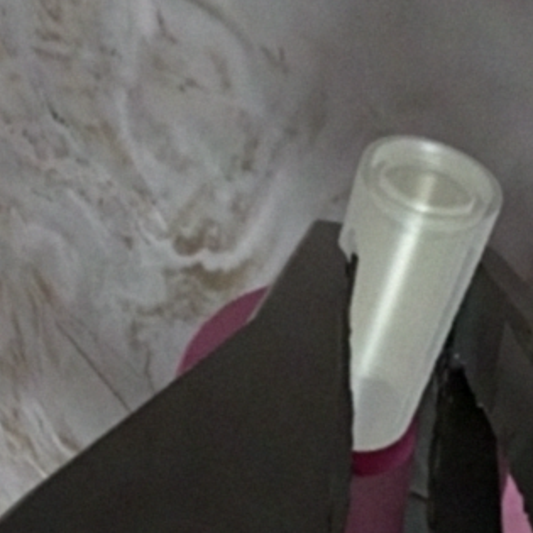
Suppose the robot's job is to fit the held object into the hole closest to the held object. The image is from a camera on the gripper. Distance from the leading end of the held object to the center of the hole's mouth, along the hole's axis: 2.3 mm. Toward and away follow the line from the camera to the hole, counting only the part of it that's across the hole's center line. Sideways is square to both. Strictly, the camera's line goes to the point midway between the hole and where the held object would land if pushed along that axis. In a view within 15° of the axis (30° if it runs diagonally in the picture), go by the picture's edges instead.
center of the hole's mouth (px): [351, 413]
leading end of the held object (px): [354, 403]
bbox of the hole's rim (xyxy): [283, 356, 417, 476]
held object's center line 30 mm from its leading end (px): [415, 224]
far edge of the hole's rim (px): [378, 367]
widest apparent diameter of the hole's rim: 140 px
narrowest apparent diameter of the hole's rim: 113 px
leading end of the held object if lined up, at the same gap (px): [357, 404]
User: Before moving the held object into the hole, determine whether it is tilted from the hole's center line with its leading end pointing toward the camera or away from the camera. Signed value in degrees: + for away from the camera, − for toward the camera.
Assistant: -2
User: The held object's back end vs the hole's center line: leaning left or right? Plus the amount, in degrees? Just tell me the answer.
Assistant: left, 7°
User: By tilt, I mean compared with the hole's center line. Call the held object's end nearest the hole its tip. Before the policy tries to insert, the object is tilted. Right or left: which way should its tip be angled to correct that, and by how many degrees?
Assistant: Left, 7 degrees
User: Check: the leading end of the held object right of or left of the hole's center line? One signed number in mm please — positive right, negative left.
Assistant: -0.3
